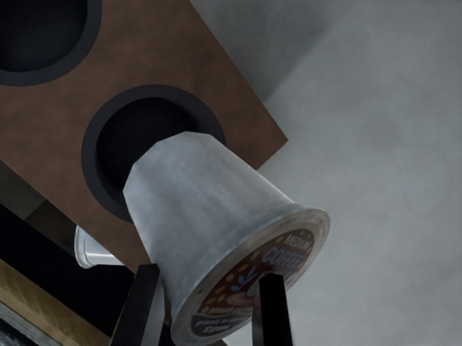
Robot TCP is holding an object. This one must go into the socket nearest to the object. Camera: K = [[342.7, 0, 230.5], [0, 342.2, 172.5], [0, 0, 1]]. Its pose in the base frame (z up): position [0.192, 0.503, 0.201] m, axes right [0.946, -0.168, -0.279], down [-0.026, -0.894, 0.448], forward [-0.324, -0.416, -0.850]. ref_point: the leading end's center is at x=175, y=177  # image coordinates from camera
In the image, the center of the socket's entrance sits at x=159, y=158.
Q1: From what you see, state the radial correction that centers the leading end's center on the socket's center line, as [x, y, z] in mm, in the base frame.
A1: [-1.8, 3.9, 0.8]
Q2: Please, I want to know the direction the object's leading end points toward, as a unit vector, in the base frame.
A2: [-0.70, 0.39, -0.59]
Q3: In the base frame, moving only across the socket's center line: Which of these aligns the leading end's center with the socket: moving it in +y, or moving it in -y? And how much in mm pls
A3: +y, 3.9 mm
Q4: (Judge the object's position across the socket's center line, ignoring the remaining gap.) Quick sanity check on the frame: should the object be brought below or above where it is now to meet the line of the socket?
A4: Above
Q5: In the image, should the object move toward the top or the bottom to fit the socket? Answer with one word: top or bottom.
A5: top
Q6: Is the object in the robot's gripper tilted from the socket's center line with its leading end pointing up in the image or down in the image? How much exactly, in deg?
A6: up, 27°
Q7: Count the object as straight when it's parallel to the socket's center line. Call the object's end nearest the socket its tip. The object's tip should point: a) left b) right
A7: b
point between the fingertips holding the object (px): x=210, y=292
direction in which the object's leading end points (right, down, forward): [-0.57, -0.60, 0.57]
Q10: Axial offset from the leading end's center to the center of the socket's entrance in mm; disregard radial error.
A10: Unclear from nearly end-on: probably 9 to 23 mm. A side view would settle it.
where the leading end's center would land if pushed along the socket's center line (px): x=166, y=166
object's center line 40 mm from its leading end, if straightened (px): x=208, y=216
